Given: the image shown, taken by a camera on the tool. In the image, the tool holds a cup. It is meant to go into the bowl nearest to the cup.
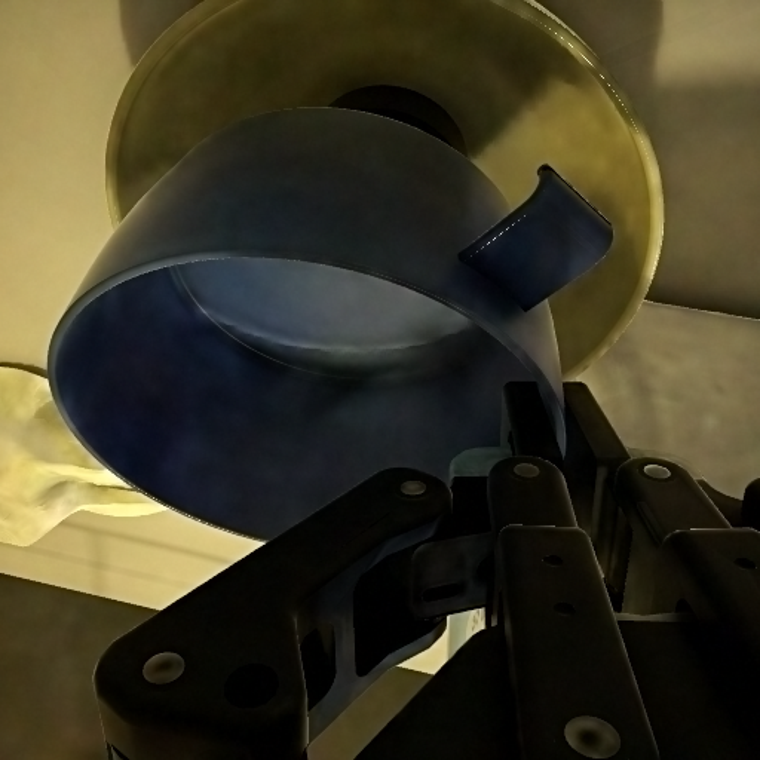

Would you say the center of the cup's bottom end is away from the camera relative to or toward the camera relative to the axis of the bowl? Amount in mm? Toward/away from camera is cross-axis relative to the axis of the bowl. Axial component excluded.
Toward, 0.9 mm
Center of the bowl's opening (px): (374, 252)
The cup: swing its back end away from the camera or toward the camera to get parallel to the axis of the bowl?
Toward
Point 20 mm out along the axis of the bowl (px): (363, 303)
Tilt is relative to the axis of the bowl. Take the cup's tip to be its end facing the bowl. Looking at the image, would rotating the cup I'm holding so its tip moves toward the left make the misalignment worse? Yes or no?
Yes
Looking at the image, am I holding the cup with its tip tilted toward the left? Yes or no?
Yes
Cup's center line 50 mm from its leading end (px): (307, 429)
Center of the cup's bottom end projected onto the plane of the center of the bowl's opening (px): (348, 242)
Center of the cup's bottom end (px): (342, 265)
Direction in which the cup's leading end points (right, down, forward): [0.12, -0.78, 0.62]
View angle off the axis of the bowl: 39°
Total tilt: 4°
